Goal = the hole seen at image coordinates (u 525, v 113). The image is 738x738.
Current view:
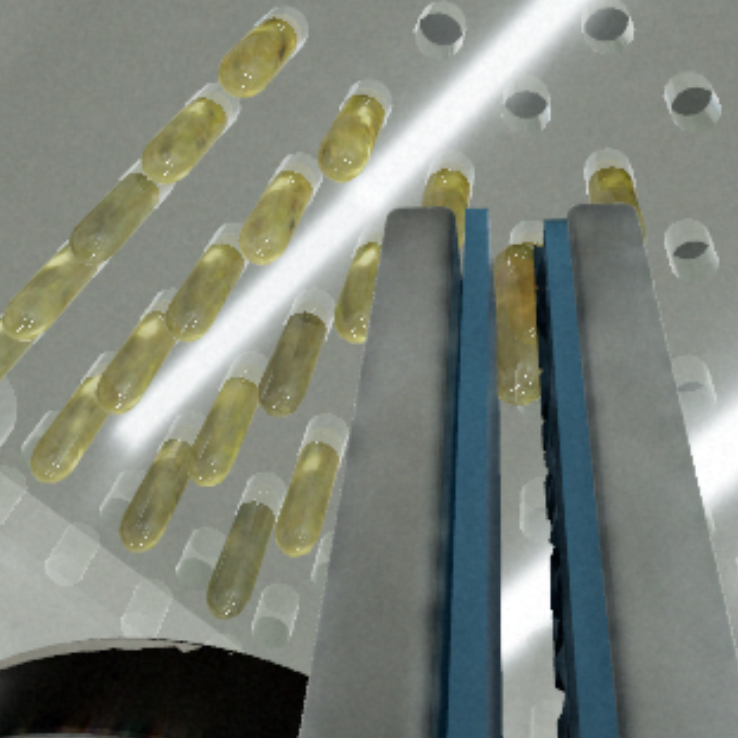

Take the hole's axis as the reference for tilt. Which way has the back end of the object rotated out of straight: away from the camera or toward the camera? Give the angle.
Away from the camera, 3°
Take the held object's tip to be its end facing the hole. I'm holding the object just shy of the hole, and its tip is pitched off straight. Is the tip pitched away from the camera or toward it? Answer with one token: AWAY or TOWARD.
TOWARD
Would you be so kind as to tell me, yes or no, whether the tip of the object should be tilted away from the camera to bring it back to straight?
Yes
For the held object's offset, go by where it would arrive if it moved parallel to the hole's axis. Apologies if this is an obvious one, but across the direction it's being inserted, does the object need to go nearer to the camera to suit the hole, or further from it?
nearer
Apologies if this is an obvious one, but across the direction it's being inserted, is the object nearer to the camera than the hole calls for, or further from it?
further
